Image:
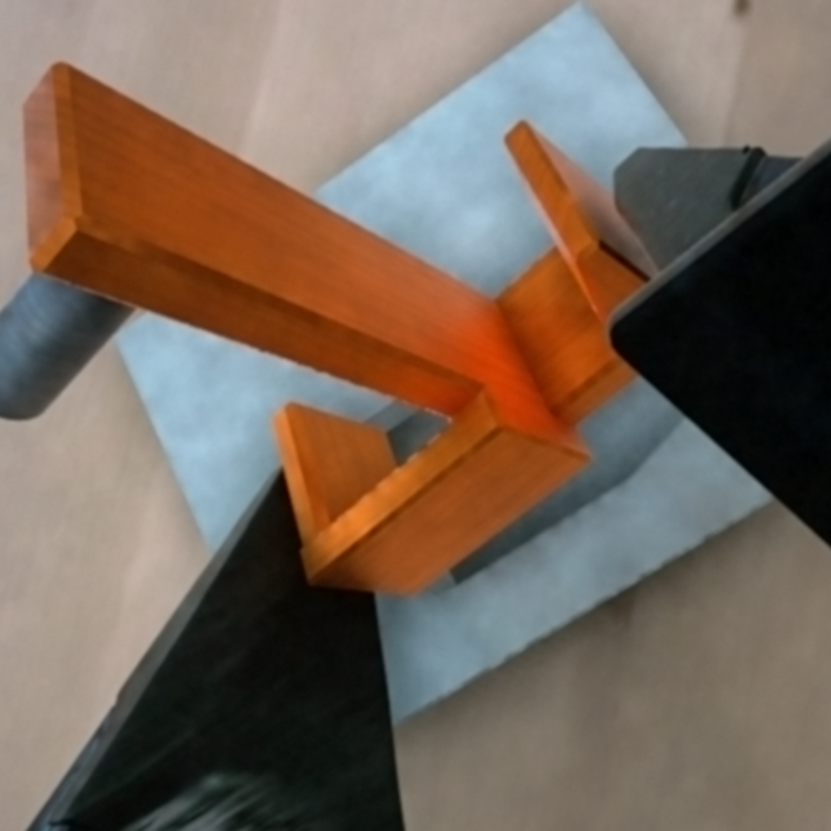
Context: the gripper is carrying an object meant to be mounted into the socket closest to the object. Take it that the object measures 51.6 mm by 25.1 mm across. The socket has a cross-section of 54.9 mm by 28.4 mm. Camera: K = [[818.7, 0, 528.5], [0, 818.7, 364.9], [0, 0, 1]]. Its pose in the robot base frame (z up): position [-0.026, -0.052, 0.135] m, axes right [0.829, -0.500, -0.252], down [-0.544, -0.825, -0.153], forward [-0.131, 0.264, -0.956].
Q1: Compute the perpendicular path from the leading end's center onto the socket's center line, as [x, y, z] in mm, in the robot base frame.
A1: [0.0, 0.5, 0.0]
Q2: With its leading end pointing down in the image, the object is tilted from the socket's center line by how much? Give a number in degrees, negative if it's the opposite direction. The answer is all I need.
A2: 9
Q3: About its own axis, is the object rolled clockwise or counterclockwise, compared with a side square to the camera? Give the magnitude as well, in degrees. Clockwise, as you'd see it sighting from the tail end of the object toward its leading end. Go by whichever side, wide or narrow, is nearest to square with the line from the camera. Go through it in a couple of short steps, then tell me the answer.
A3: Across its leading end, its midline runs from [388, 516] to [679, 279]
Square to the camera, that would run from [445, 595] to [596, 224]
So it's rolled about 35° clockwise
Answer: 35° clockwise
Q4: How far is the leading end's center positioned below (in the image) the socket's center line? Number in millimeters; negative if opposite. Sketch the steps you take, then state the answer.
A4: Leading end at [521, 407], socket at [543, 414]
Gap along the axis ≈ 13.0 mm
Pushed straight in, it lands at [545, 417]
Its miss has a component of 3.0 px down in the image
Scale that way ≈ 6.92 px/mm
Offset = 3.0 / 6.92 = 0.4 mm
Answer: 0.4
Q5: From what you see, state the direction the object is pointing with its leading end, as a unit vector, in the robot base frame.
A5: [0.23, -0.32, -0.92]
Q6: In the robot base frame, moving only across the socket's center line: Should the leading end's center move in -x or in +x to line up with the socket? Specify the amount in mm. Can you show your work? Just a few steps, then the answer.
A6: Move right ≈ -0.3 mm, along [0.86, -0.52, 0.00]
Move down in the image ≈ -0.4 mm, along [-0.52, -0.86, 0.00]
x: -0.3 × 0.86 + -0.4 × -0.52 = 0.0 mm
Answer: 0.0 mm
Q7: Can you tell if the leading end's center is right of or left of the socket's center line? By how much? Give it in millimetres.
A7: 0.3 mm right
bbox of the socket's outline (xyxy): [351, 237, 726, 595]
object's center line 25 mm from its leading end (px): [381, 350]
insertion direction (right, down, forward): [0.25, 0.15, 0.96]
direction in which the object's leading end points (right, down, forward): [0.58, 0.28, 0.76]
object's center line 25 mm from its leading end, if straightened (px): [456, 381]
